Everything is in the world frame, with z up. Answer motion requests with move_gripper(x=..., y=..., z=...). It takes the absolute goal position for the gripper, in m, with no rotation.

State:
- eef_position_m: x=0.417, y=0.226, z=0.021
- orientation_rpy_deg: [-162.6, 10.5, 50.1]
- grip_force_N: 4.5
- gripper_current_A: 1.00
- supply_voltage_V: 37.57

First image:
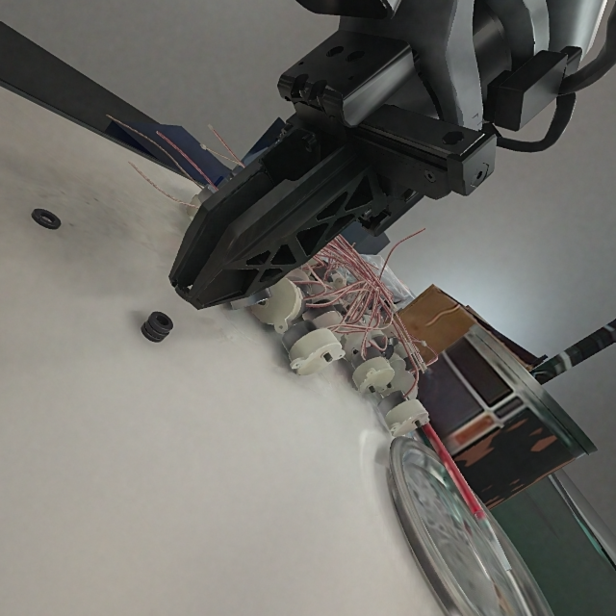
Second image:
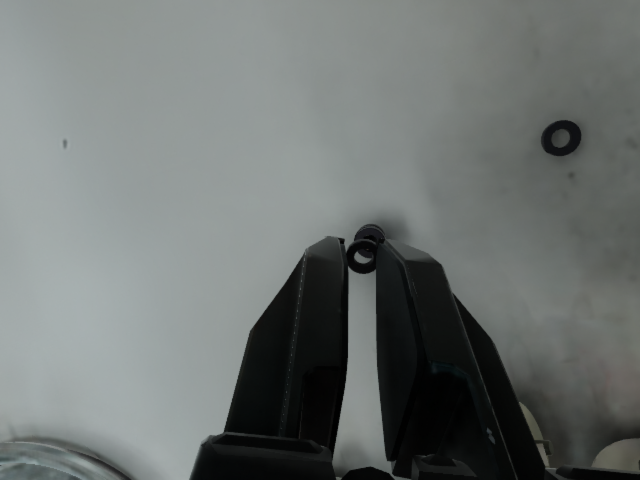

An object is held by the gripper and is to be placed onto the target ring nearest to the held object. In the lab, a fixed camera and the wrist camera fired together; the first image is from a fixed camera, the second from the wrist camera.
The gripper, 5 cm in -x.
move_gripper(x=0.367, y=0.226, z=0.021)
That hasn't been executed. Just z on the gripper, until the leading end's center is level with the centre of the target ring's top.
move_gripper(x=0.417, y=0.226, z=0.007)
